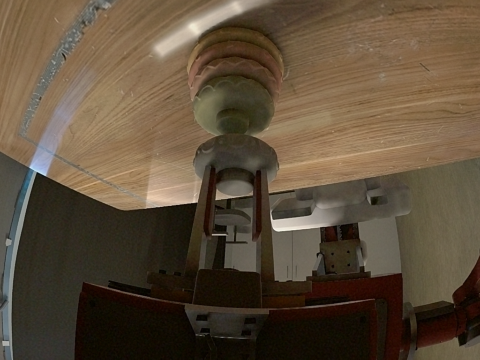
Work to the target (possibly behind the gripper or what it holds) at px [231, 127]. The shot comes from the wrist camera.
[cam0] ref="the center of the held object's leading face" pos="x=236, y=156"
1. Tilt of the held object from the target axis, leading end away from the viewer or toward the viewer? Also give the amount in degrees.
Away, 4°
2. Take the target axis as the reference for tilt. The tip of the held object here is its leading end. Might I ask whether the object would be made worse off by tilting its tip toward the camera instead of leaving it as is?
No
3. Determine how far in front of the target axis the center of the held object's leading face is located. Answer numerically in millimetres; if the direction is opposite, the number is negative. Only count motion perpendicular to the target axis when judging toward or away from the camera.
-5
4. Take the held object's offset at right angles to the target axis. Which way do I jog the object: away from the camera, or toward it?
toward
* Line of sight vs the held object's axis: 55°
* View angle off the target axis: 52°
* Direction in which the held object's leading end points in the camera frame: [0.04, -0.88, 0.48]
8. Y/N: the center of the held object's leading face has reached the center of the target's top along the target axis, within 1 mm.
No
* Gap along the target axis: 23 mm
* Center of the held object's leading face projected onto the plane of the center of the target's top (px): x=238, y=132
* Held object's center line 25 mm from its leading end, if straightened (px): x=234, y=187
